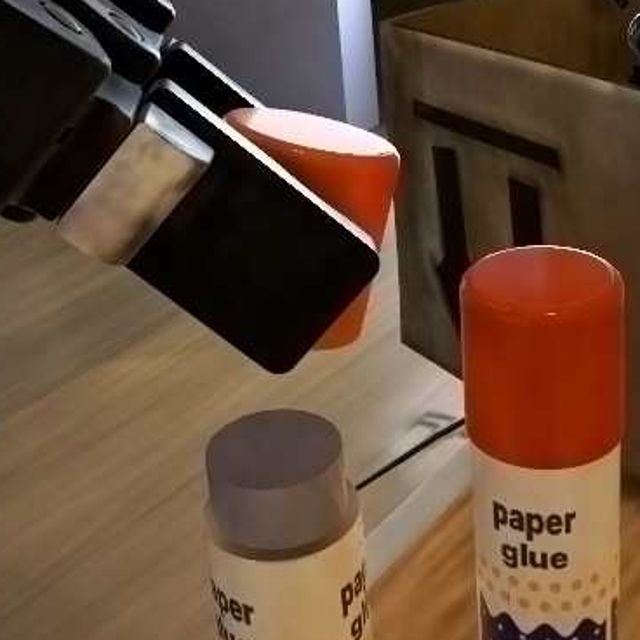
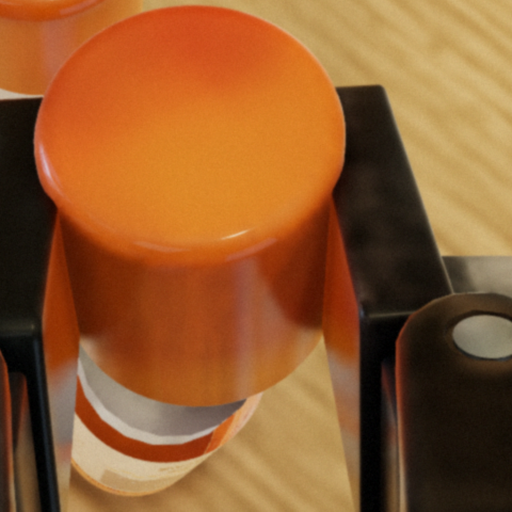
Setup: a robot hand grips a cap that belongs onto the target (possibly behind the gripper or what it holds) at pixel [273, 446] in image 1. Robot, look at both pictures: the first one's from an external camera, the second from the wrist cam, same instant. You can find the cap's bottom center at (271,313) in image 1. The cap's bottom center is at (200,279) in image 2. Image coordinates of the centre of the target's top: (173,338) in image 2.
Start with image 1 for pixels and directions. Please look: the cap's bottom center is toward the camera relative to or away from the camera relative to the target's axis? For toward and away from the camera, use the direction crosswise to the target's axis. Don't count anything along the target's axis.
toward

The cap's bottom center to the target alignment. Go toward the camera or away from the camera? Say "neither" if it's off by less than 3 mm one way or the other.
neither

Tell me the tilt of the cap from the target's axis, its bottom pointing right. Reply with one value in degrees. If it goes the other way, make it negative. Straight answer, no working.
-18

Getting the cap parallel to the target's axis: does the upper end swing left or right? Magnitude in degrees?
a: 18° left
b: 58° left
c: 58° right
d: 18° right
a

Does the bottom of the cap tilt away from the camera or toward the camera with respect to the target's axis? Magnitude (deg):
toward, 5°

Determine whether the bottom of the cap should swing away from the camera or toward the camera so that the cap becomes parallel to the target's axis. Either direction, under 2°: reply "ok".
away
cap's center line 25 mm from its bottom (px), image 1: (308,150)
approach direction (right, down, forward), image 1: [0.09, 0.92, 0.37]
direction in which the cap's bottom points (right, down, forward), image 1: [-0.21, 0.94, 0.26]
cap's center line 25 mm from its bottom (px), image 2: (192,137)
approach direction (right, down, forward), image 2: [-0.10, 0.36, 0.93]
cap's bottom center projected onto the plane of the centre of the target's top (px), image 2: (181,318)
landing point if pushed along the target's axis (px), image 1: (287,449)
